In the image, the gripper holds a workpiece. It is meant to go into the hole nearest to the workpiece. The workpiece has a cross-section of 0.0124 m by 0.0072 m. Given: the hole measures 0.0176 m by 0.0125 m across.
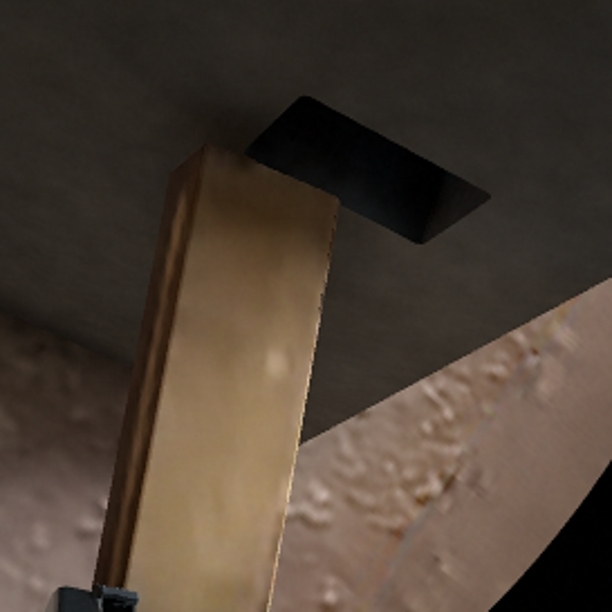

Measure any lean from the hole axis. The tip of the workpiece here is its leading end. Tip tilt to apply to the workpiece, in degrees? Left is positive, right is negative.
-9°
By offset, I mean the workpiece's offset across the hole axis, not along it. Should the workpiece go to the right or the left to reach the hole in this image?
The right
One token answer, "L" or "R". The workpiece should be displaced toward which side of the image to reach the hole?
R
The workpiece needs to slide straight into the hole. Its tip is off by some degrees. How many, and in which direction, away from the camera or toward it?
4 degrees, toward the camera.
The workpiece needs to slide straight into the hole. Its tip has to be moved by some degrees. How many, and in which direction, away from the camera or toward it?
4 degrees, away from the camera.
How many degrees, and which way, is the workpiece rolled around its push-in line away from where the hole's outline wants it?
3° clockwise.
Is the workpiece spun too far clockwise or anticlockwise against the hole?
clockwise
